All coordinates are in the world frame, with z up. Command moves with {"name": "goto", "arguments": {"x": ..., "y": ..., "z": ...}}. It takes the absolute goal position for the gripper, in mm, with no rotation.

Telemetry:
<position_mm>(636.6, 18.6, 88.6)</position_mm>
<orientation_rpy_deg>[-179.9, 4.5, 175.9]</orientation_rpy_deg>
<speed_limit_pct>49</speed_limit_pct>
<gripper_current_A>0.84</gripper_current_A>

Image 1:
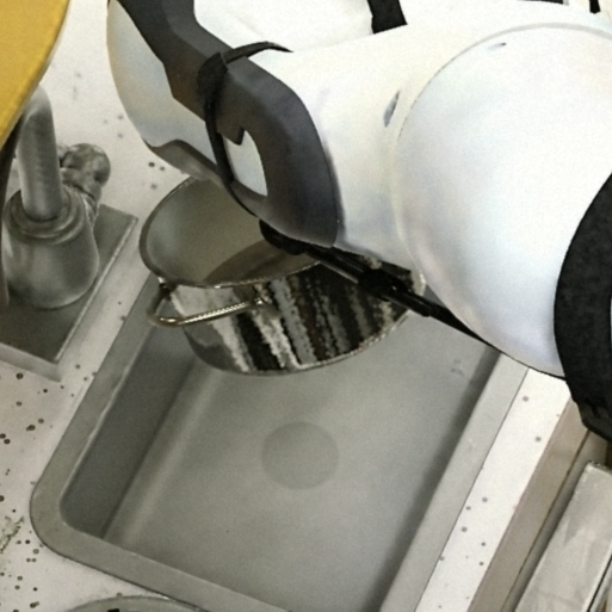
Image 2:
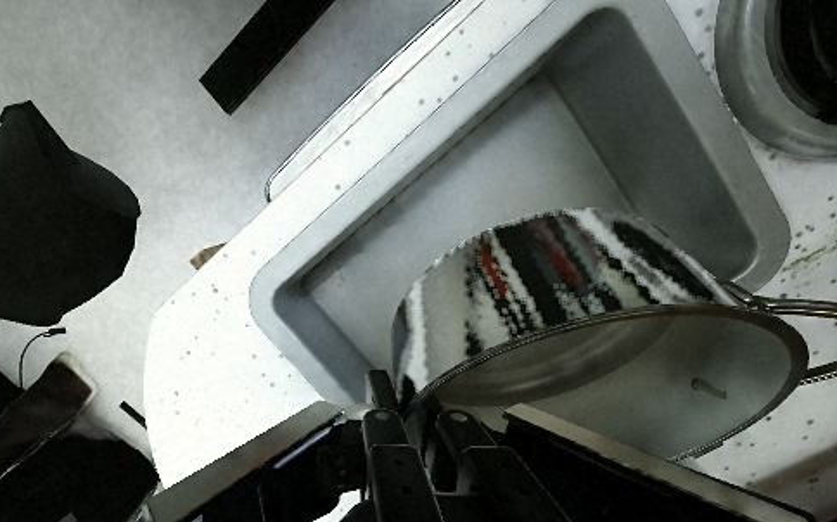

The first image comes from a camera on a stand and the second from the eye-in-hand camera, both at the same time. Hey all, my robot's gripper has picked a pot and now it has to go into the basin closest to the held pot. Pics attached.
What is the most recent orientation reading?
[-179.9, 4.5, 175.9]
